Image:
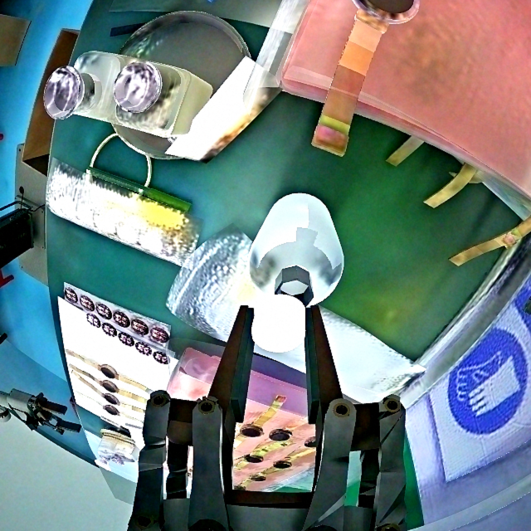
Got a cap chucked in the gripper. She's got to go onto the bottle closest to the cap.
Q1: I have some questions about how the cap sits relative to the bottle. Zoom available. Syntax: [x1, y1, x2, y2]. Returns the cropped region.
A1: [220, 250, 330, 360]
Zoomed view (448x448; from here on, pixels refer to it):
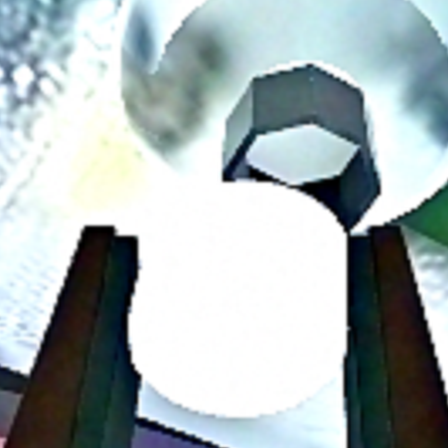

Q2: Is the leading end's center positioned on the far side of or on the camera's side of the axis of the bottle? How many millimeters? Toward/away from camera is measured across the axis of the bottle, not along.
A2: 4.0 mm to the far side

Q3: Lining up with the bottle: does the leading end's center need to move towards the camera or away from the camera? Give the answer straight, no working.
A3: towards

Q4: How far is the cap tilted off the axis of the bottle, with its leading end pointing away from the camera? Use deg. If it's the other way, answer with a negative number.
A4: -7

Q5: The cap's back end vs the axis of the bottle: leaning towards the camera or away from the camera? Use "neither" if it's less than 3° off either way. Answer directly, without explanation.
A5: away

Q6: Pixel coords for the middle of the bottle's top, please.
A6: (302, 183)

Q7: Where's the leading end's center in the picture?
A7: (247, 257)

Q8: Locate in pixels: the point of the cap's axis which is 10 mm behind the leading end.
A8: (244, 310)

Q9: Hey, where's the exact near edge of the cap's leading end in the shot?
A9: (246, 180)

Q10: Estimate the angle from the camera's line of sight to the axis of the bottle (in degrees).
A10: 34

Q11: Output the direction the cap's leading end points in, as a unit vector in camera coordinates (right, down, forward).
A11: [0.07, -0.57, 0.82]

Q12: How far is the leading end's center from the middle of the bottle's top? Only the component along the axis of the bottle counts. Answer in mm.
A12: 12.5 mm

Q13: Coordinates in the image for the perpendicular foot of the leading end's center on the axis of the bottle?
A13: (303, 235)

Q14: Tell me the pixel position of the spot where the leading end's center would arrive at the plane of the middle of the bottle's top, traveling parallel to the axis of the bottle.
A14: (250, 205)

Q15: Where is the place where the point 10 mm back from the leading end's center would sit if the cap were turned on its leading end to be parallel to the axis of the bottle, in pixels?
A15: (244, 304)
